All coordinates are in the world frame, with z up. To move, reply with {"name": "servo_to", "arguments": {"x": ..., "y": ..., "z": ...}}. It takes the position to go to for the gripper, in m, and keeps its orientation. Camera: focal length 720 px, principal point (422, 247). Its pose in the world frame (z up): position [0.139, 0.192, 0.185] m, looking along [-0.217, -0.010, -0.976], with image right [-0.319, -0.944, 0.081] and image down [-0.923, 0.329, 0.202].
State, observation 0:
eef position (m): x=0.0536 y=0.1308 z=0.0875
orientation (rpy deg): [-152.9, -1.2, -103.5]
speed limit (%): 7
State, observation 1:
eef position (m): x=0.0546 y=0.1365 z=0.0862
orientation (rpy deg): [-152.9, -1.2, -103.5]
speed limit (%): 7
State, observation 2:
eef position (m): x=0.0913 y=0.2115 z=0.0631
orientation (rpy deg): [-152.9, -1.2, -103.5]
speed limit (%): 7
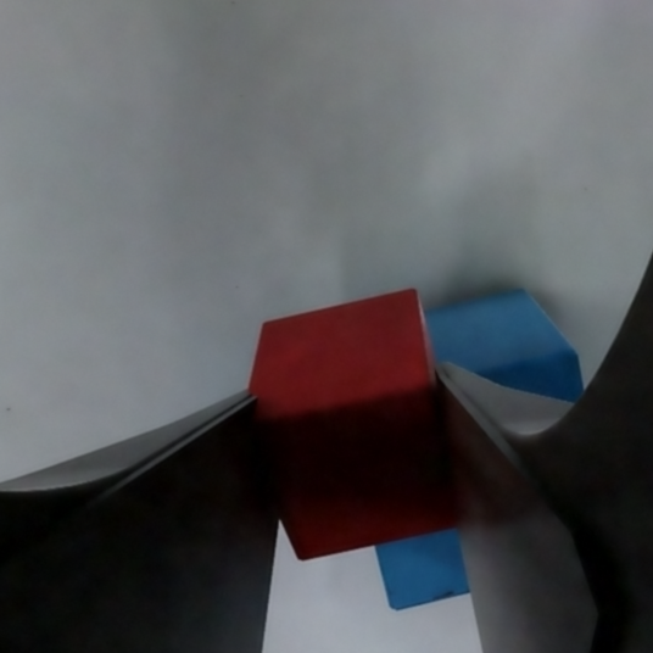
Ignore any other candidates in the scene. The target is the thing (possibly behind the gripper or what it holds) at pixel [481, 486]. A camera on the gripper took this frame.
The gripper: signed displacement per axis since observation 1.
x=0.0367 y=0.0750 z=-0.0231
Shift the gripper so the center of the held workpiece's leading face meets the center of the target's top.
{"name": "servo_to", "arguments": {"x": 0.0555, "y": 0.1974, "z": 0.0561}}
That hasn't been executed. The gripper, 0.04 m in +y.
{"name": "servo_to", "arguments": {"x": 0.0913, "y": 0.2515, "z": 0.0631}}
